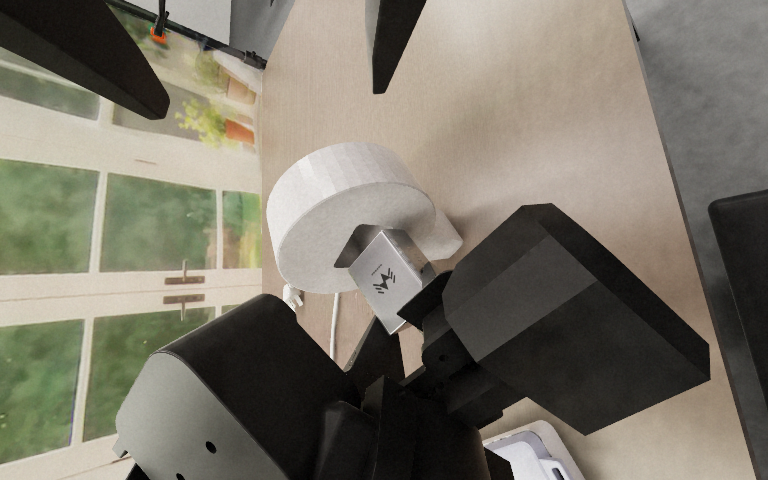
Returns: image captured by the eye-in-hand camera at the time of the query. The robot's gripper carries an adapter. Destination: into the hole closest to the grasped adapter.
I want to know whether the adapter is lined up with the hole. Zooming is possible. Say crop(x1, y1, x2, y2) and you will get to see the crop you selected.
crop(290, 190, 440, 340)
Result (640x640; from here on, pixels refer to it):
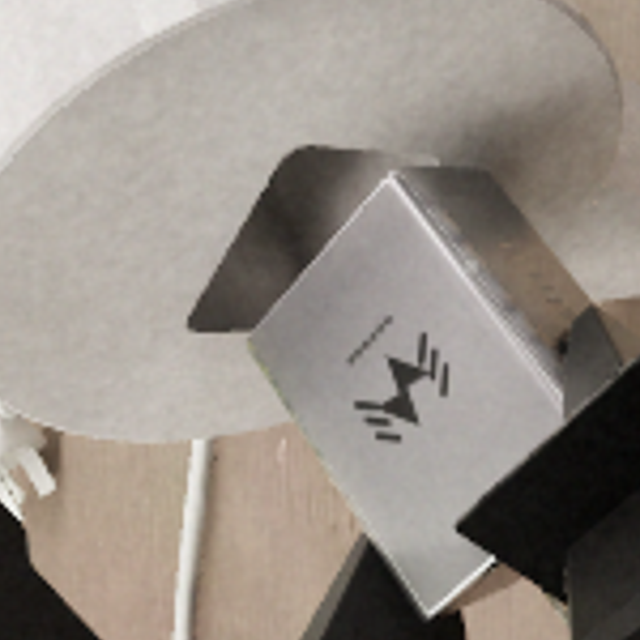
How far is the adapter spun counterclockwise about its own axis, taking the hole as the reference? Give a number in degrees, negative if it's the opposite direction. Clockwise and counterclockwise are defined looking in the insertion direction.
-12
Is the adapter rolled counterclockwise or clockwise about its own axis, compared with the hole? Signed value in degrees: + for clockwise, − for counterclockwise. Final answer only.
12
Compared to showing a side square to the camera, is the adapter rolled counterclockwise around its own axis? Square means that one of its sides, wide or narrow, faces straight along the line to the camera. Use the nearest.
Yes
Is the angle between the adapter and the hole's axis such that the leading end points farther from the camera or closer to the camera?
Closer
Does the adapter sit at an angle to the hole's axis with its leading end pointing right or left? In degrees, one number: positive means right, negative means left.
-10
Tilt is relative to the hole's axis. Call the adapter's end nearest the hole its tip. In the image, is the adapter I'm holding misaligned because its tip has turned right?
No
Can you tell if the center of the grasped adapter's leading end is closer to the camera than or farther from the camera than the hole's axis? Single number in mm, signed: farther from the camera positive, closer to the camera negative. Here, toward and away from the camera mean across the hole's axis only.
1.6
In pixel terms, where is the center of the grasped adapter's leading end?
[365, 255]
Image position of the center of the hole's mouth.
[310, 247]
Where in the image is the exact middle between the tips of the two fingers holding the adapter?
[501, 437]
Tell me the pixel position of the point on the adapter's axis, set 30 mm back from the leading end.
[473, 405]
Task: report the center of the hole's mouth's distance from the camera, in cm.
20.0 cm
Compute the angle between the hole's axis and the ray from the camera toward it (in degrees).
56 degrees
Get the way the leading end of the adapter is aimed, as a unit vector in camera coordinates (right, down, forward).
[-0.55, -0.74, 0.39]
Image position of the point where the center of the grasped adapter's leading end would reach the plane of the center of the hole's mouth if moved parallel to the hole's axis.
[355, 232]
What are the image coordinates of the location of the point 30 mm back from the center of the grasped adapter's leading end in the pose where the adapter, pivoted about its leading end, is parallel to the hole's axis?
[439, 412]
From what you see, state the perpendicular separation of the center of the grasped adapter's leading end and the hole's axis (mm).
7.6 mm
